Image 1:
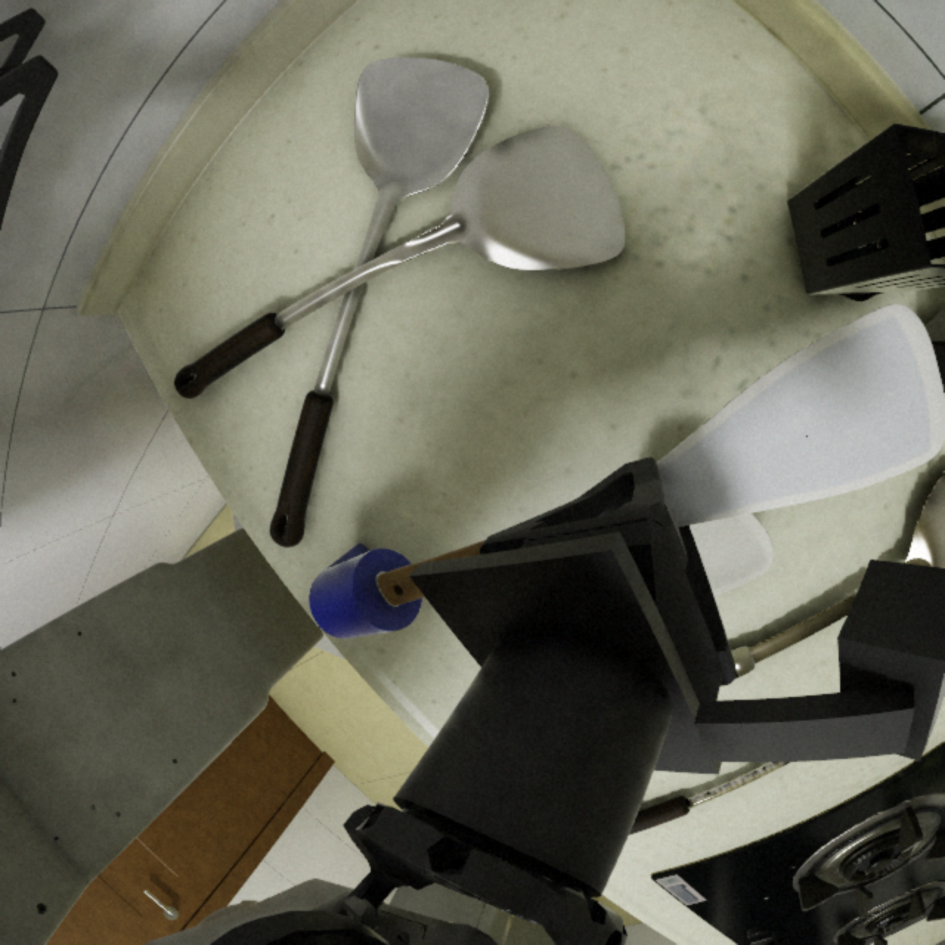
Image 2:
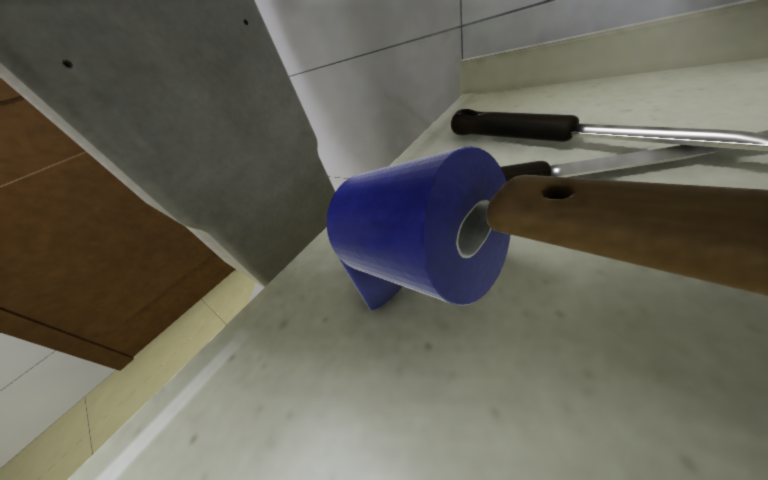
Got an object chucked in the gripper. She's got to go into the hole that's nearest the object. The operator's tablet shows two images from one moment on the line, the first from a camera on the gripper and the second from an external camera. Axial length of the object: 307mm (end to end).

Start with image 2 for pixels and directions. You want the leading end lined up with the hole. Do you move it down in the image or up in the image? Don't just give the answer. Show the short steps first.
Leading end at [495, 200], hole at [476, 228]
Gap along the axis ≈ 7.3 mm
Pushed straight in, it lands at [473, 201]
Its miss has a component of 27.2 px up in the image
Scale that way ≈ 3.1 px/mm
Offset = 27.2 / 3.1 = 8.8 mm
=> down
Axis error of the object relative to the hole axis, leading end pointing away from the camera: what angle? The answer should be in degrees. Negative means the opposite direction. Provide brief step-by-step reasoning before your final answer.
If it were straight, the object would be seen about 63° from end-on
It's seen about 67° from end-on
Its tail end leans 67 - 63 = 4° away from the camera, so its leading end points towards the camera
=> -4
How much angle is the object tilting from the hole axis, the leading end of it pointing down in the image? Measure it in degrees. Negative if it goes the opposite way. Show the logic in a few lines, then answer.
Leading end at [495, 200]
30 mm back along its center line: [643, 221]
If it were straight, that would be at [650, 192]
The difference has a component of 28.9 px down in the image
At about 5.15 px/mm, that's 28.9 / 5.15 = 5.6 mm
Its tail end leans asin(5.6 / 30) = 11° that way, so its leading end points up in the image
=> -11
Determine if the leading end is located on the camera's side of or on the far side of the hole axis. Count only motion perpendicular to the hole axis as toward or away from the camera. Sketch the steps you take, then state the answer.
Image 2: leading end at [495, 200], hole at [476, 228]
Image 1: leading end at [384, 591], hole at [389, 589]
Let g be the gap along the axis, d the offset away from image 2's camera, and s the offset downward in image 2
s ≈ -8.8 mm
In image 2 it looks 4.6 mm out along the axis: 0.86 g + 0.5 d + 0.03 s = 4.6
In image 1 it looks 0.3 mm across the axis (down is positive): -0.96 d + 0.28 s = 0.3
Solving: g = 7.3 mm, d = -2.9 mm
=> camera's side
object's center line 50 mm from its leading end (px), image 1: [450, 570]
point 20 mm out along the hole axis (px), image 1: [408, 583]
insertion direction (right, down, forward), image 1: [-0.69, 0.35, 0.63]
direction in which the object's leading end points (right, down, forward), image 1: [-0.81, 0.36, 0.47]
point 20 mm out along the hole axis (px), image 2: [547, 232]
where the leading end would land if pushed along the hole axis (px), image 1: [377, 592]
